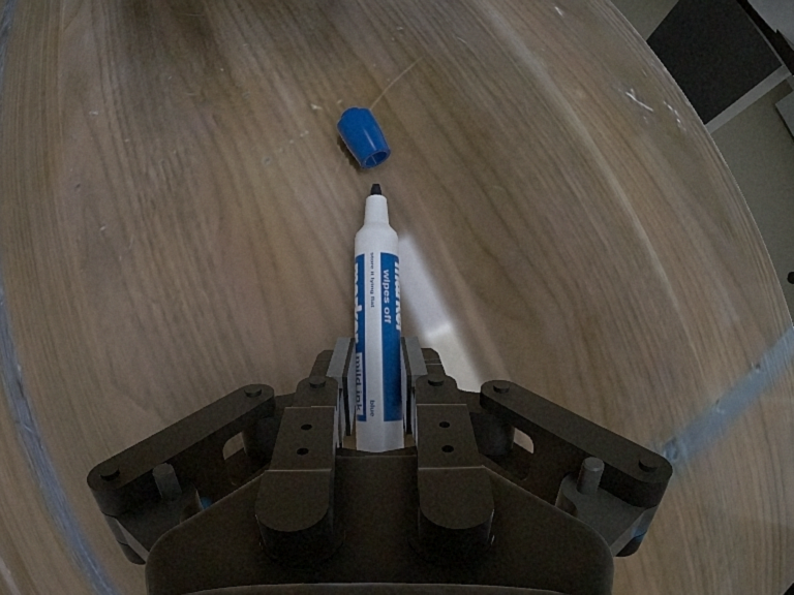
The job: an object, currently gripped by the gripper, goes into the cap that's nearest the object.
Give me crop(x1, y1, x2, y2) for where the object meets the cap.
crop(300, 120, 440, 260)
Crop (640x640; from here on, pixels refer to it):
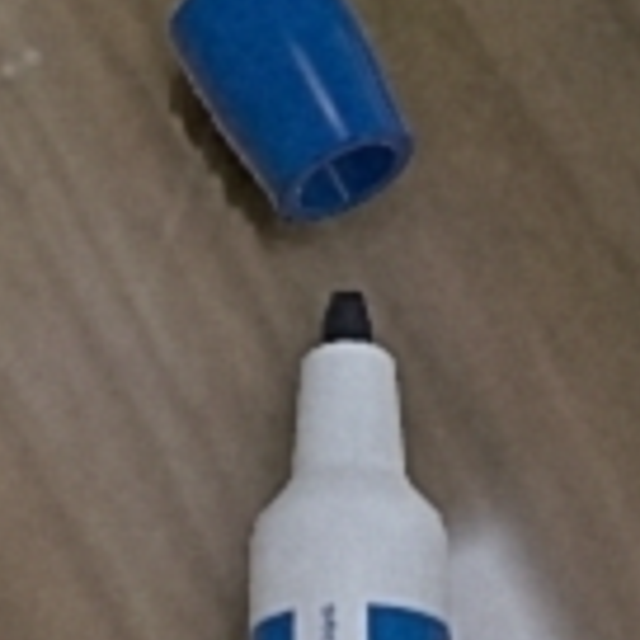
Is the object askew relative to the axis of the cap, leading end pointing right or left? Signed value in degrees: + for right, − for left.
24
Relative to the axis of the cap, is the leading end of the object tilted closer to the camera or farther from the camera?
Farther
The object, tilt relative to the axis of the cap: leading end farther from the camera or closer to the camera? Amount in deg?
Farther, 11°
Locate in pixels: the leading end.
(341, 285)
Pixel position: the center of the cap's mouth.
(347, 178)
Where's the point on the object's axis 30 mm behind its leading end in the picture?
(343, 573)
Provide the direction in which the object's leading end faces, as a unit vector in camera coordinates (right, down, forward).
[-0.02, -0.97, 0.22]
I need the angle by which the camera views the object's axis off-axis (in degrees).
61°
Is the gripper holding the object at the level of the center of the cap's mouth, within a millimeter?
No
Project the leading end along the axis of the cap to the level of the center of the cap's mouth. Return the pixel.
(294, 200)
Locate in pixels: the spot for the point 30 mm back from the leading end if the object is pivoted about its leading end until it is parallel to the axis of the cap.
(485, 548)
